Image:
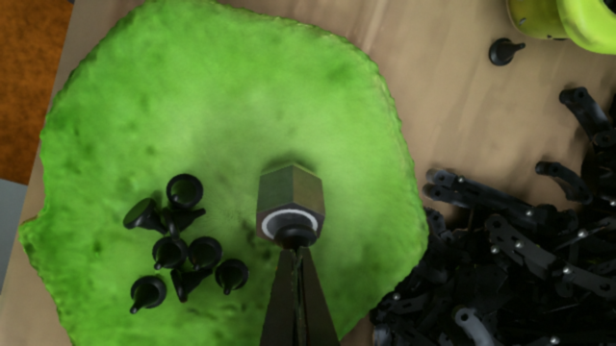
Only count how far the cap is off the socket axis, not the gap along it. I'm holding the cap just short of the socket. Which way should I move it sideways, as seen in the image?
Left.

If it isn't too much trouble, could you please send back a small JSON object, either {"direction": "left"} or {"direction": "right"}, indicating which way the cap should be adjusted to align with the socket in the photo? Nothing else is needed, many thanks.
{"direction": "left"}

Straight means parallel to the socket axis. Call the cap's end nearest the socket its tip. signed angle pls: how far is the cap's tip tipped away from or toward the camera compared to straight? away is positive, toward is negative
-5.3°
